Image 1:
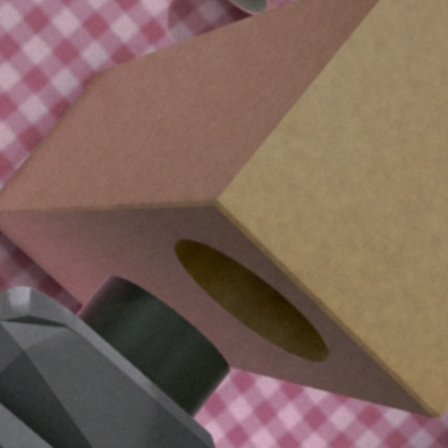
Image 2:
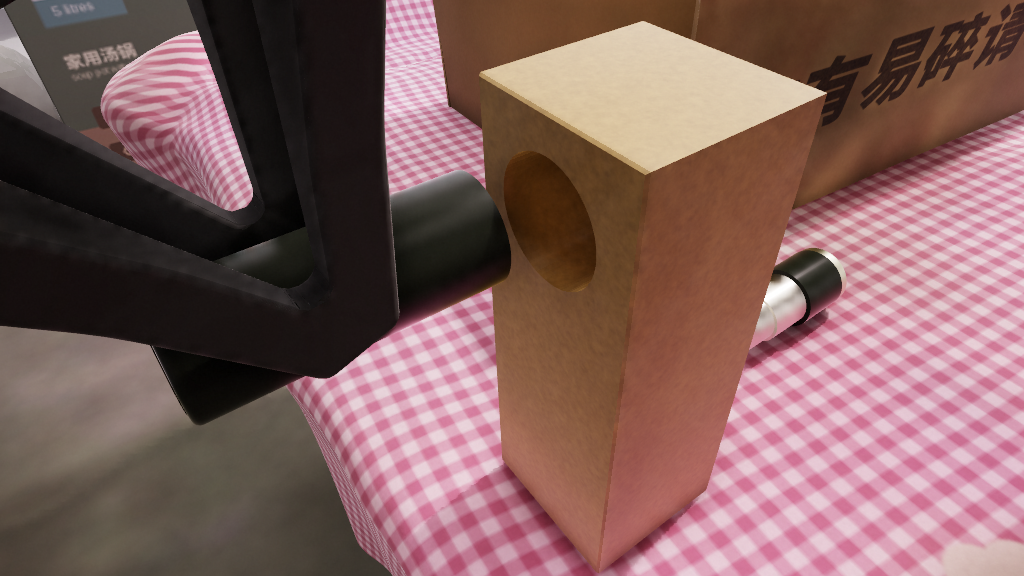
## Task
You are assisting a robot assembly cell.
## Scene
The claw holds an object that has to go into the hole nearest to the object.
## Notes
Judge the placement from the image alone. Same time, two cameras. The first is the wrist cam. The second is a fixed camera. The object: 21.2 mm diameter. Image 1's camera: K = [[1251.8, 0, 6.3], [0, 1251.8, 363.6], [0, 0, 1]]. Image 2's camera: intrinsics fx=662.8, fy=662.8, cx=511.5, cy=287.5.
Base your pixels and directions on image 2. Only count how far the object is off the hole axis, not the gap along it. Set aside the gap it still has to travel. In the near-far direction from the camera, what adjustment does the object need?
Move it nearer the camera.

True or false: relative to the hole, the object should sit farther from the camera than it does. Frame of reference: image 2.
False

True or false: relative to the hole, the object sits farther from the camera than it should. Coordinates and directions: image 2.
True

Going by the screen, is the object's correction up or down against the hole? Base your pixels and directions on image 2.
The correction is down on the screen.
